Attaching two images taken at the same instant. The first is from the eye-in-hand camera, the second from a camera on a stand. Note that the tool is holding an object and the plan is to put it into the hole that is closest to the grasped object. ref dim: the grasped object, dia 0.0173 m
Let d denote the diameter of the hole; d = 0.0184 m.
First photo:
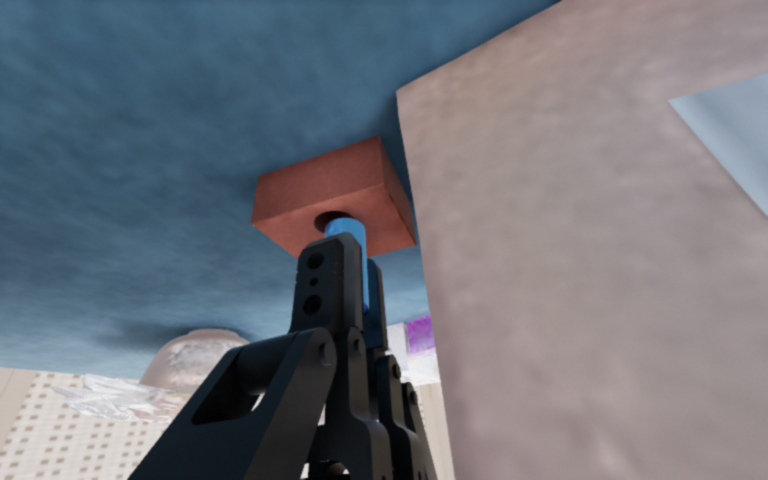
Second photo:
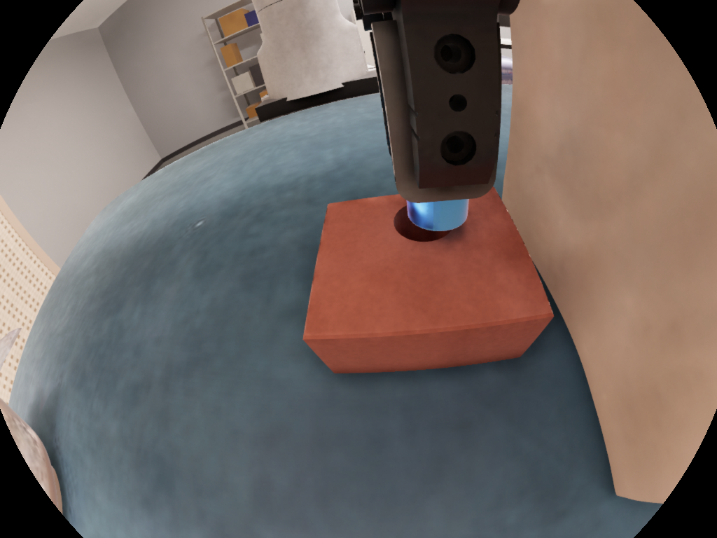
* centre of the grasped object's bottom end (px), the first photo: [345, 230]
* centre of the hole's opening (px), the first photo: [335, 223]
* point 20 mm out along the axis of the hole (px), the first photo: [335, 264]
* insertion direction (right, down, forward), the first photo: [-0.09, -0.85, 0.52]
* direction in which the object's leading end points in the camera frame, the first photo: [-0.07, -0.80, 0.60]
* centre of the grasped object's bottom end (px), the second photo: [437, 213]
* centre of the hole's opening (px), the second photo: [423, 219]
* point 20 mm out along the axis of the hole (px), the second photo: [420, 161]
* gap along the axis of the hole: 3.6 mm
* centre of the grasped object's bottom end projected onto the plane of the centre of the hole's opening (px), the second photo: [437, 222]
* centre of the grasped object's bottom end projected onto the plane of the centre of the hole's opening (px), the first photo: [345, 223]

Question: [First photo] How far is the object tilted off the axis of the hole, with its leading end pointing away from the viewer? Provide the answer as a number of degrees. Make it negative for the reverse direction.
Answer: 5

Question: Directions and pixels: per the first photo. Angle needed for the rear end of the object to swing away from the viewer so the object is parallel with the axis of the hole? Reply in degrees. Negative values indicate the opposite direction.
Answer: 5

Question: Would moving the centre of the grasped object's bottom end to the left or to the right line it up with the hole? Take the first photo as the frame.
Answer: left

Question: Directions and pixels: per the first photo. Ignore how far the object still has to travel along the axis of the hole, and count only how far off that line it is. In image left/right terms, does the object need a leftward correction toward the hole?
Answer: Yes

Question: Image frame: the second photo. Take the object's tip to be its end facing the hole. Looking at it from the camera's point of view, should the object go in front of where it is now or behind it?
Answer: behind

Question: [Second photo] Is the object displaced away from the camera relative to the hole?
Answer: No

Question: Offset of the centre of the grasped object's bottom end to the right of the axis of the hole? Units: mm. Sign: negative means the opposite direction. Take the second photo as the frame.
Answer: 4.1

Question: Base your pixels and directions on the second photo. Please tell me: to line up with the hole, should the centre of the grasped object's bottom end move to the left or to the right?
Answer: left
